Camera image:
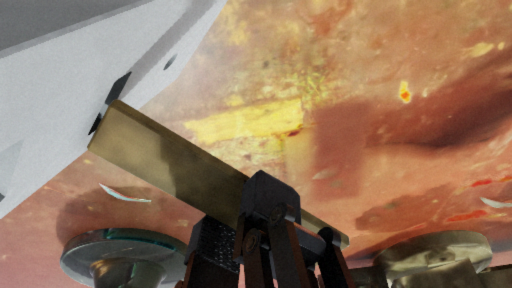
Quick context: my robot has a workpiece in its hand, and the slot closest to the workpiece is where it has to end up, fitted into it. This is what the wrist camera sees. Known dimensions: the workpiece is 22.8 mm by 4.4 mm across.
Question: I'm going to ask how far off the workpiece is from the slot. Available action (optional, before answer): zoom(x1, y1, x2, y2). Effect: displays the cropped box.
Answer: zoom(0, 0, 270, 270)
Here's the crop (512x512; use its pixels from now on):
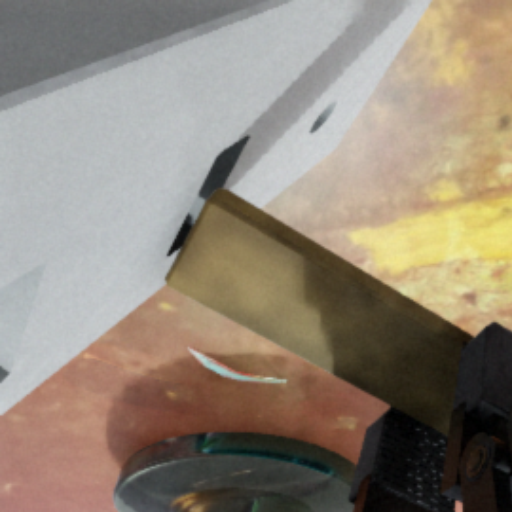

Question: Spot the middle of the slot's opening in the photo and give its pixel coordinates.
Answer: (206, 198)

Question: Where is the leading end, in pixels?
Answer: (188, 235)

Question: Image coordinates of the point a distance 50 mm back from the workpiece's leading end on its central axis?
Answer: (441, 377)

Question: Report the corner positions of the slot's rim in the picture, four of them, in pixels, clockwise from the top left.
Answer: (217, 153), (252, 132), (197, 234), (164, 259)

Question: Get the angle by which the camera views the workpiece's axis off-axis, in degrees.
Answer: 85°

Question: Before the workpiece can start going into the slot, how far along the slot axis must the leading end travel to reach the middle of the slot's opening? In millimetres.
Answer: 2.7 mm

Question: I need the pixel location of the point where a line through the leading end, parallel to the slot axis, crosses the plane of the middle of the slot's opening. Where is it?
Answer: (175, 225)

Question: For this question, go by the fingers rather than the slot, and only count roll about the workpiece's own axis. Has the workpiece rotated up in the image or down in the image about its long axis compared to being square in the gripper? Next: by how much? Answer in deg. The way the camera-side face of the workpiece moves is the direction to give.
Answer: Up, 2°

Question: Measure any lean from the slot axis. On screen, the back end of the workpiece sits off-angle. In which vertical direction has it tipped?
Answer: Up

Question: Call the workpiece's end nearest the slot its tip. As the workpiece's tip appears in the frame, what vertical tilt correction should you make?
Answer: Tip tilted up

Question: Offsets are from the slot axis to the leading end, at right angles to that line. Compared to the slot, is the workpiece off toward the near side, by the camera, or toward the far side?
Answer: Toward the near side, 3.4 mm.

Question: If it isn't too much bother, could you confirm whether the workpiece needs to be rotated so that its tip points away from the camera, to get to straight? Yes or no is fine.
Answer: Yes

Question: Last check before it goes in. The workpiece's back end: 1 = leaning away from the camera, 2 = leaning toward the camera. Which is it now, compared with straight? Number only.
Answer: 1
